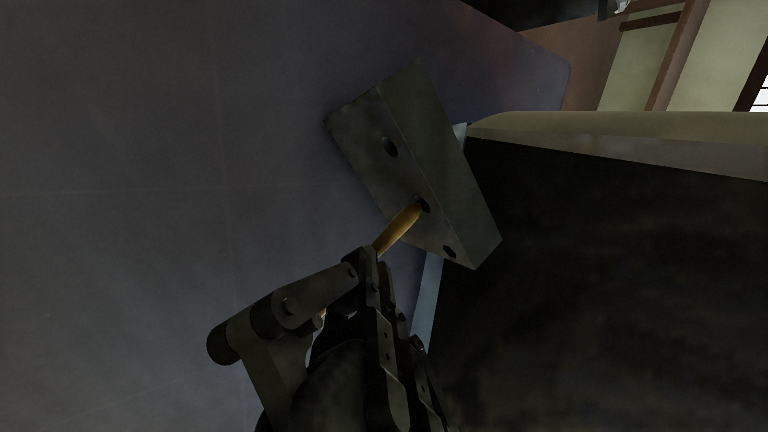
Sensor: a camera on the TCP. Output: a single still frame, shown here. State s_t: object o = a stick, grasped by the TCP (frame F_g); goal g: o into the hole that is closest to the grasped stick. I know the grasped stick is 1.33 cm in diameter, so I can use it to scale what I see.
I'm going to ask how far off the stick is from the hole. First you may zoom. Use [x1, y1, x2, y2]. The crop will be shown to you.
[350, 170, 450, 270]
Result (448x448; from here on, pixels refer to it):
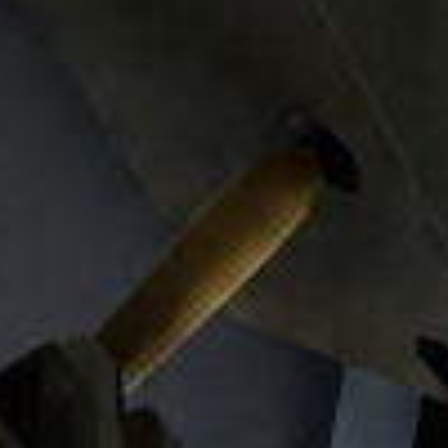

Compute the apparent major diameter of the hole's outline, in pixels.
96

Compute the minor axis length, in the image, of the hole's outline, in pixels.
41

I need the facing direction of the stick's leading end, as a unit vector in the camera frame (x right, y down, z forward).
[0.67, -0.67, 0.33]

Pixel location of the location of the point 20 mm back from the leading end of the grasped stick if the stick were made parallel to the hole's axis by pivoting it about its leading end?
(226, 229)

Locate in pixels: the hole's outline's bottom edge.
(357, 191)

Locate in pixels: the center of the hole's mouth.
(324, 155)

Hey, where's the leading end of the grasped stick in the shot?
(308, 155)

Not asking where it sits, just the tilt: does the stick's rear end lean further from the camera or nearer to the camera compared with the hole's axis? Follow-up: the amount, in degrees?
2.0 degrees nearer

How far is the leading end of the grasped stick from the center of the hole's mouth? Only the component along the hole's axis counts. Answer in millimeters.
2.1 mm

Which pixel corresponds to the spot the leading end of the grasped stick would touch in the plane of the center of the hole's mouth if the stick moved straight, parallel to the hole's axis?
(317, 147)

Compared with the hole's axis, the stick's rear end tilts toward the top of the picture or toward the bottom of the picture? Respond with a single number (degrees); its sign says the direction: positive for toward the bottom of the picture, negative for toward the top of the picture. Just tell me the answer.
3.8

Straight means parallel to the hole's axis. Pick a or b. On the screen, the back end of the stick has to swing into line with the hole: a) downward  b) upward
b

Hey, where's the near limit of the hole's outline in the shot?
(340, 141)
